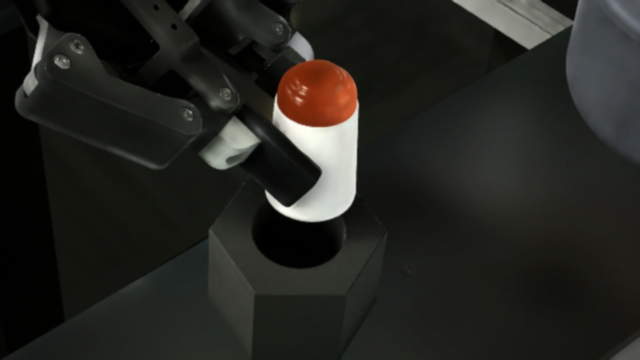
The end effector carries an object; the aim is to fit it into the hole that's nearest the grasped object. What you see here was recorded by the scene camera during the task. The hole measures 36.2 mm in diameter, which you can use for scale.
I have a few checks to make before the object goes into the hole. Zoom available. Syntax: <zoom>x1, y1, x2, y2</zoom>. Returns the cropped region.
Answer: <zoom>150, 0, 420, 270</zoom>
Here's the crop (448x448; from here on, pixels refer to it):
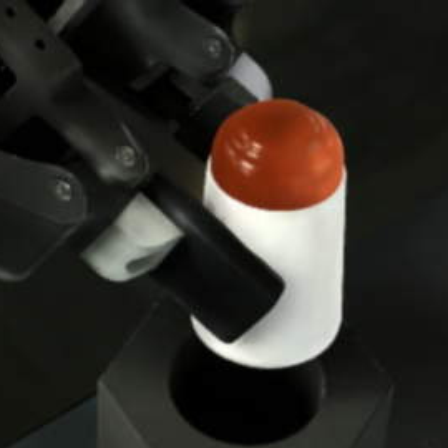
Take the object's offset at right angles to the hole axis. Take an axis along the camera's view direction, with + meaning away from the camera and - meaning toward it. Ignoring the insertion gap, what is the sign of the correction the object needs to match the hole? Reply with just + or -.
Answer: -
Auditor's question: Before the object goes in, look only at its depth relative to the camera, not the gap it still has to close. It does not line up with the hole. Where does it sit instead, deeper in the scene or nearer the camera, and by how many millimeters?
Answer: Deeper in the scene, 9.3 mm
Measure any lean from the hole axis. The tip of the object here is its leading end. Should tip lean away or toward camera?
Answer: away
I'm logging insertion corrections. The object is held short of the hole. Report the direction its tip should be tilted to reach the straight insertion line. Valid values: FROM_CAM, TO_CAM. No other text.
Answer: FROM_CAM
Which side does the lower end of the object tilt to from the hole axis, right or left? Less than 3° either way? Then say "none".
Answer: none
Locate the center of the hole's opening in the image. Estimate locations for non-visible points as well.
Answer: (246, 381)
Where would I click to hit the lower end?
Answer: (265, 322)
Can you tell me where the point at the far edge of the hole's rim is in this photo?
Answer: (252, 320)
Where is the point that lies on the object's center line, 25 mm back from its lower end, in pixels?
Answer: (271, 240)
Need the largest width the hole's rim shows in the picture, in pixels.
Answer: 157 px
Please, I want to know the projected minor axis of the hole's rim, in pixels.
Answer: 125 px
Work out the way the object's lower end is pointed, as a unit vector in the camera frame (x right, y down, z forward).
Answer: [-0.06, 0.73, 0.68]
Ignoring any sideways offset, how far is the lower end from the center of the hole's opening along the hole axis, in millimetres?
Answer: 10.7 mm
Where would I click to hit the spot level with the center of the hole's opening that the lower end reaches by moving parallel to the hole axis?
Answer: (262, 350)
